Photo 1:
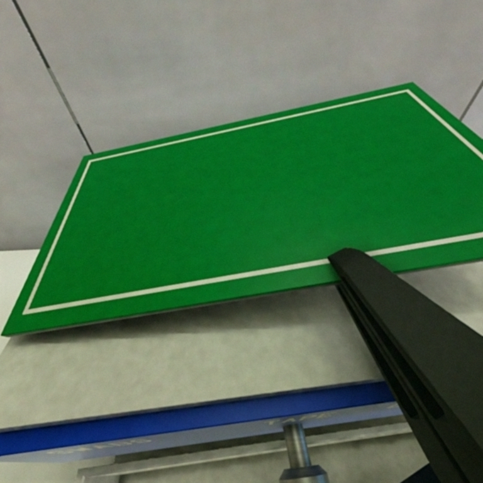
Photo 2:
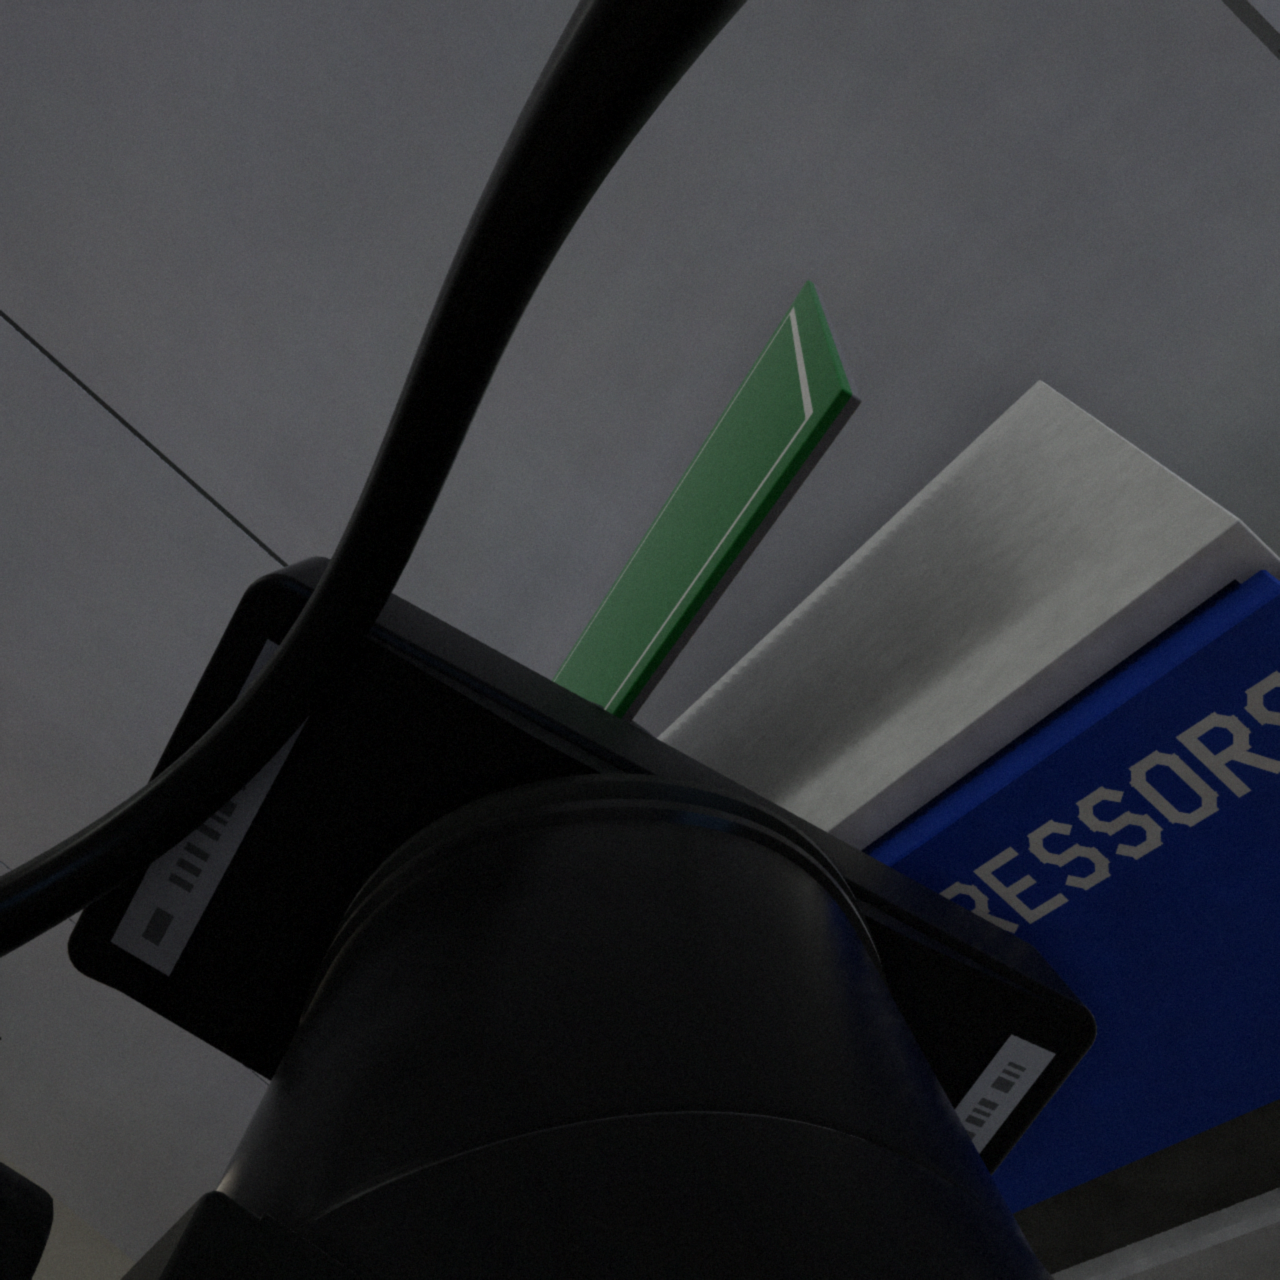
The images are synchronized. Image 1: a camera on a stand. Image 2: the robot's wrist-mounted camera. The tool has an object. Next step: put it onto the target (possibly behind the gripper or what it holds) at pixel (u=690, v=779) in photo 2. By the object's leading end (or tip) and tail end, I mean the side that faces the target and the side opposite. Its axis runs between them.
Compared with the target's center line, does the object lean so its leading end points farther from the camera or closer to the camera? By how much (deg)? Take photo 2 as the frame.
Farther, 4°
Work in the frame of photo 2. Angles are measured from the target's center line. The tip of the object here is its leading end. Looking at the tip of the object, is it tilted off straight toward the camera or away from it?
Away
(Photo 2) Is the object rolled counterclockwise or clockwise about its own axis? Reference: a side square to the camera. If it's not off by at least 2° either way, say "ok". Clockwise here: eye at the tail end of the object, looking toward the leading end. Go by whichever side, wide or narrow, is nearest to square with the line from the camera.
Clockwise
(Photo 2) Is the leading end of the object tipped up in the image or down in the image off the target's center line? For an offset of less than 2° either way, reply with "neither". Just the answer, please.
Up
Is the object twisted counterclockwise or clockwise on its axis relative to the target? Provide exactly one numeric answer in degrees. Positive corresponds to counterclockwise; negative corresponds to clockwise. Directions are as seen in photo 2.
-1
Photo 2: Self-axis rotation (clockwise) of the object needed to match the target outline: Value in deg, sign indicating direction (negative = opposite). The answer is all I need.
-1
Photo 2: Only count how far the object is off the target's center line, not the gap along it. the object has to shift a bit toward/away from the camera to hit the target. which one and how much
toward, 10 mm
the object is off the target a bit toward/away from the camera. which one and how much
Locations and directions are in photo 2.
away, 10 mm
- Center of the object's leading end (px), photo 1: [250, 187]
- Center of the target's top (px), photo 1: [264, 240]
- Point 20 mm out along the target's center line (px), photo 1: [265, 216]
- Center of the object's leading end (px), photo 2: [584, 699]
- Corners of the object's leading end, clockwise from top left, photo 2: [819, 287], [863, 401], [353, 1105], [478, 812]
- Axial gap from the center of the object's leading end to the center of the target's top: 36 mm
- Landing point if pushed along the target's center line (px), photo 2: [677, 782]
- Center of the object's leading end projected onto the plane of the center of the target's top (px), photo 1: [250, 233]
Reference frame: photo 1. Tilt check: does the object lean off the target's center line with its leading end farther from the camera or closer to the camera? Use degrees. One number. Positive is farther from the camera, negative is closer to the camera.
12
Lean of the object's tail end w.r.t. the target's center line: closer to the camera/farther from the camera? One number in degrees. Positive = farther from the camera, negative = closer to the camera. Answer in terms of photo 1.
-12
